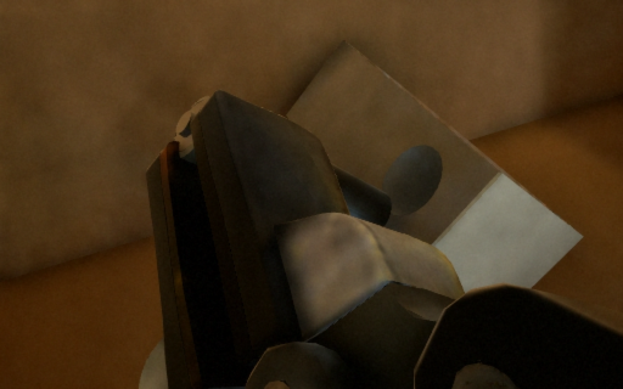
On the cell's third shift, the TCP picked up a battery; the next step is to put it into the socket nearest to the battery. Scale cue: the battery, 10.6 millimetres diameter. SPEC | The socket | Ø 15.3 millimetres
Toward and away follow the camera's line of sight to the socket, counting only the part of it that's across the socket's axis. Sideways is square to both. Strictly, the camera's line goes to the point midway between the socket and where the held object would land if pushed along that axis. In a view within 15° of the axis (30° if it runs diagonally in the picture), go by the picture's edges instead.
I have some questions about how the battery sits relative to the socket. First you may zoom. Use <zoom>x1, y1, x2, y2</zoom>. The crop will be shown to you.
<zoom>230, 80, 520, 370</zoom>
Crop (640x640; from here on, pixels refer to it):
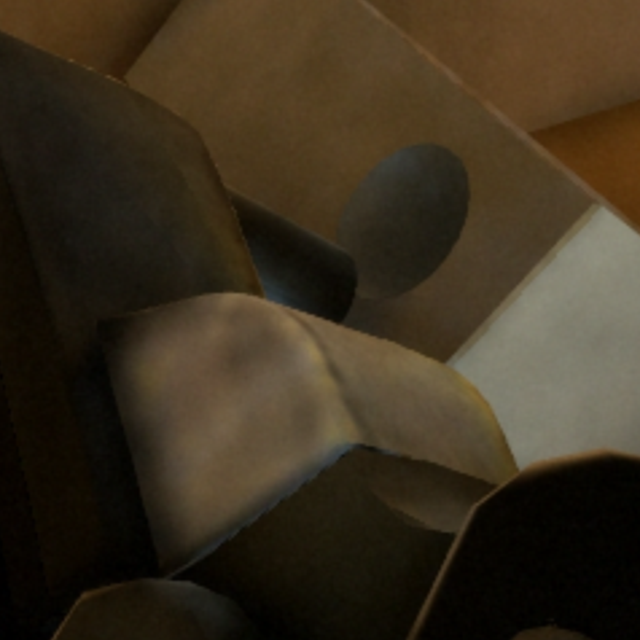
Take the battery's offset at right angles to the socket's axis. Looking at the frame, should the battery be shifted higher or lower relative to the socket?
Higher
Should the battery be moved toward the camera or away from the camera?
toward the camera
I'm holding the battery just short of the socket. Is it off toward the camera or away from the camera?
It's off away from the camera.
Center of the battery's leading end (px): (314, 298)
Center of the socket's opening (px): (399, 220)
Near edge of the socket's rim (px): (454, 249)
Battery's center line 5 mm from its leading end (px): (278, 280)
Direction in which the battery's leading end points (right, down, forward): [0.71, 0.34, 0.62]
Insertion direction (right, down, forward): [0.73, 0.39, 0.56]
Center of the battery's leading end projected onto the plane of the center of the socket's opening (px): (332, 308)
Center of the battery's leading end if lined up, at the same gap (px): (382, 209)
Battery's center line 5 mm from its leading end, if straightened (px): (277, 278)
